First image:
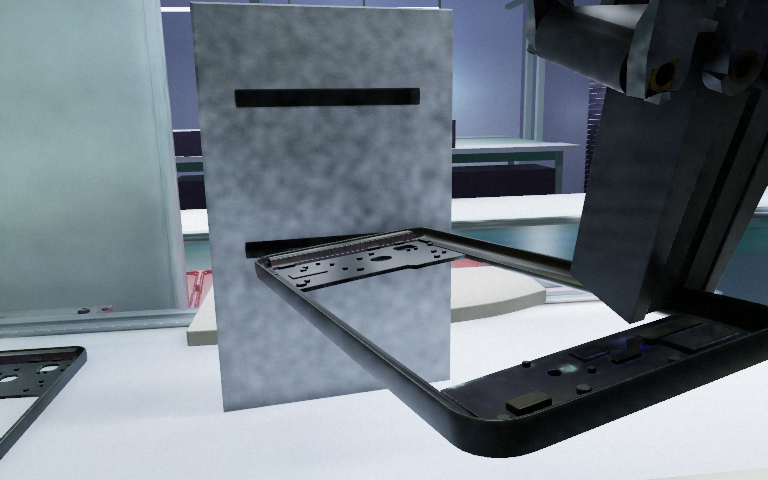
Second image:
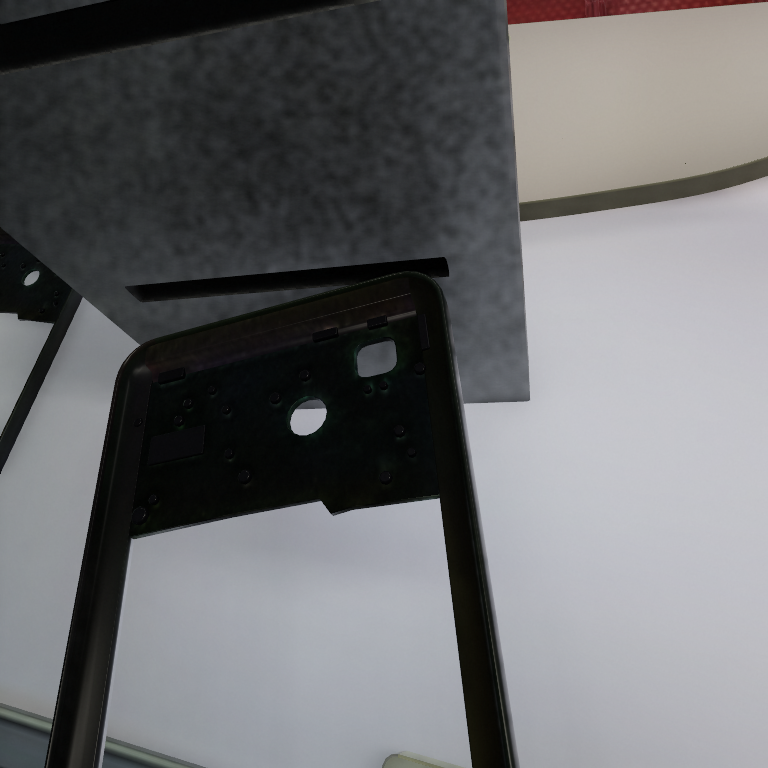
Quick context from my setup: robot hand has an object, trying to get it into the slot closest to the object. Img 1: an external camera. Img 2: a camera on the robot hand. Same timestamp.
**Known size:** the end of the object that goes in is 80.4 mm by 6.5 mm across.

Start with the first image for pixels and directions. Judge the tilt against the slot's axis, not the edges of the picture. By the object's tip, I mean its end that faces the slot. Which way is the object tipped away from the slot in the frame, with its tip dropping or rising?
dropping
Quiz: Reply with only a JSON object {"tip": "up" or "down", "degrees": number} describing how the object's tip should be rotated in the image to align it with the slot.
{"tip": "up", "degrees": 4}
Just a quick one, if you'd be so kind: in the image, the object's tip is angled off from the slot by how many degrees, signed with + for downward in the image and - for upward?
+4°
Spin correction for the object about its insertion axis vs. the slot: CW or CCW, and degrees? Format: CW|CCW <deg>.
CW 5
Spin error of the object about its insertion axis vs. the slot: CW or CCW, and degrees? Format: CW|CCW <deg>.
CCW 5
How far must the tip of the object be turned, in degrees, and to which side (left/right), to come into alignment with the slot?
9 degrees, right
